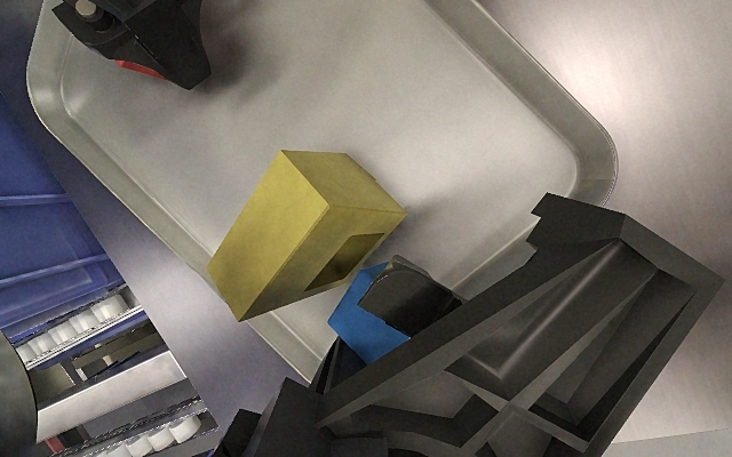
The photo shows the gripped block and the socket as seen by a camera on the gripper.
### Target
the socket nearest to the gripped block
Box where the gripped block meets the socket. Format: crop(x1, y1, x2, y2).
crop(250, 200, 390, 340)
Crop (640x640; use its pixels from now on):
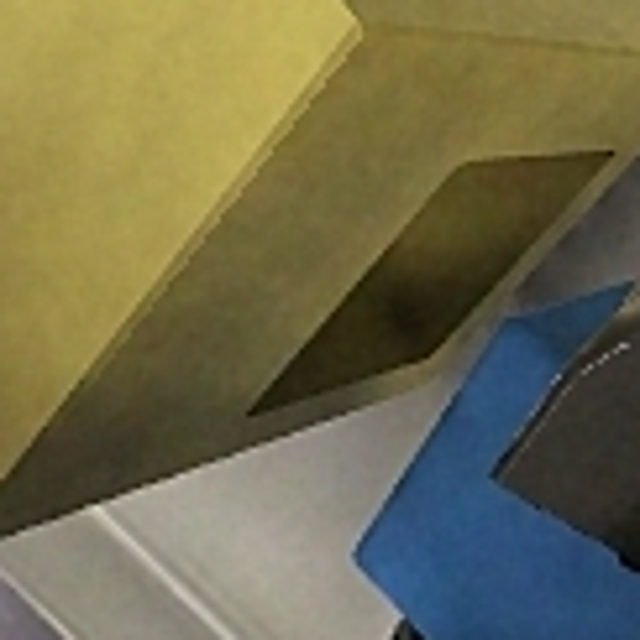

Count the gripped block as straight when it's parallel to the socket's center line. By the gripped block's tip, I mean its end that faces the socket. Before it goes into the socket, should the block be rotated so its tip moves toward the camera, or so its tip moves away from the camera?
It should be rotated so its tip moves toward the camera.

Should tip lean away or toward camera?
toward

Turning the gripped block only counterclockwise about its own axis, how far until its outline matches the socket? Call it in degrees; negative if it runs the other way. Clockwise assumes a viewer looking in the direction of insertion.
0

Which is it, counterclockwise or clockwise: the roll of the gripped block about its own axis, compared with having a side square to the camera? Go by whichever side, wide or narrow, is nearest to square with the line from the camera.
Counterclockwise

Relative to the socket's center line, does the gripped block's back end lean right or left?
Right

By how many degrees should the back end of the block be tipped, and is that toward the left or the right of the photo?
8°, toward the left.

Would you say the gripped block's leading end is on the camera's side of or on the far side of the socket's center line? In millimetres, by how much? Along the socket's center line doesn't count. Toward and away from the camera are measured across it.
Unclear from this view: probably between 1.0 mm to the far side and 11.0 mm to the far side. A closer look or another angle would help.

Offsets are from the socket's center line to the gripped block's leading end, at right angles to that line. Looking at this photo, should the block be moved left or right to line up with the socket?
It should be moved right.

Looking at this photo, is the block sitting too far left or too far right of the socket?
It's sitting too far left.
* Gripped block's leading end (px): (497, 407)
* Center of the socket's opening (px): (442, 275)
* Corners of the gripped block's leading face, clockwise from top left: (503, 312), (634, 273), (493, 479), (342, 560)
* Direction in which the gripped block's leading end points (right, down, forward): [-0.72, -0.58, 0.37]
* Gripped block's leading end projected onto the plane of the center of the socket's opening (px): (422, 315)
